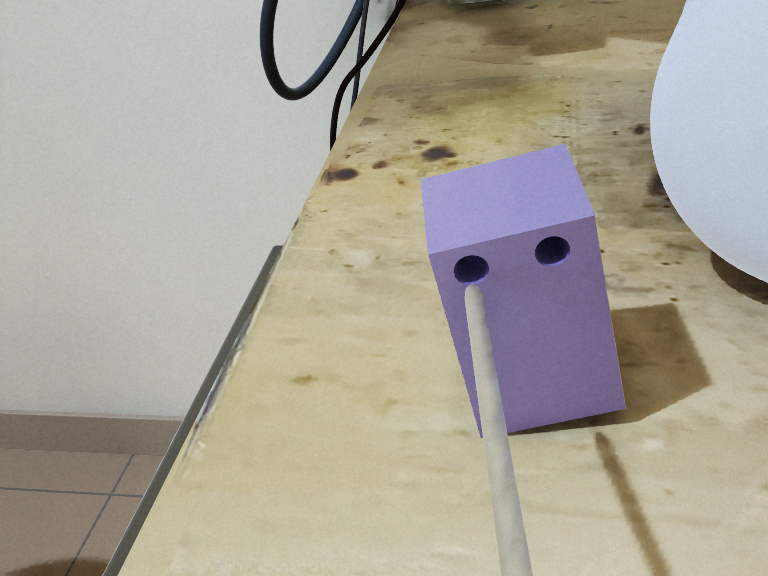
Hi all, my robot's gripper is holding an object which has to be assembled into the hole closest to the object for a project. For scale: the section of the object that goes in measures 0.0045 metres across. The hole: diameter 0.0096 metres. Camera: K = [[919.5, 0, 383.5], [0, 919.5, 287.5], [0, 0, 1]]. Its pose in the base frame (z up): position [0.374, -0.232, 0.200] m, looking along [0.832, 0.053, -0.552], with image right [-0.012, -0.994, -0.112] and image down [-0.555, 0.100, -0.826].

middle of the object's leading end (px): (471, 286)
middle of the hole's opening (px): (471, 270)
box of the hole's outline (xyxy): [453, 255, 489, 285]
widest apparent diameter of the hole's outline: 36 px
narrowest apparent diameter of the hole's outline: 29 px
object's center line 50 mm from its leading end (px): (485, 375)
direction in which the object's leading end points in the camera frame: [0.03, -0.37, 0.93]
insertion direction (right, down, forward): [-0.01, -0.55, 0.83]
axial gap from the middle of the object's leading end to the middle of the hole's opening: 14.5 mm
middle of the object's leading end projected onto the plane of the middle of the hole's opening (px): (466, 256)
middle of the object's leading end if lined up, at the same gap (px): (476, 300)
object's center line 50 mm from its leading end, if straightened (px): (493, 416)
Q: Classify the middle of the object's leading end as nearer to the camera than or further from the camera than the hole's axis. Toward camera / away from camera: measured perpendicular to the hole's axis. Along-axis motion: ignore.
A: nearer
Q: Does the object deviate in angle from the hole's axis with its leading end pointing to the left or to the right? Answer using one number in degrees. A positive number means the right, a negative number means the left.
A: 0
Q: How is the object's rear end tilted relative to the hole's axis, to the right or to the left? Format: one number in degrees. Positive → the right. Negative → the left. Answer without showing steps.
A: 0
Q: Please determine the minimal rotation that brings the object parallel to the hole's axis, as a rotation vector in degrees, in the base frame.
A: [0, -12, 1]
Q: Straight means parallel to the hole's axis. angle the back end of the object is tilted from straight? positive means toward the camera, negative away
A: +12°
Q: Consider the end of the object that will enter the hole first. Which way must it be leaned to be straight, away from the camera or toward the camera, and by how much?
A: Toward the camera, 12°
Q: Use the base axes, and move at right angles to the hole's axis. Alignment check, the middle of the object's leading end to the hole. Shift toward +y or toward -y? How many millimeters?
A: -y, 0.9 mm
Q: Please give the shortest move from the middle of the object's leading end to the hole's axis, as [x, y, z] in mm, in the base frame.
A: [0.0, -0.9, -4.6]
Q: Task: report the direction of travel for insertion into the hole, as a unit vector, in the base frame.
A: [1.00, 0.00, 0.00]
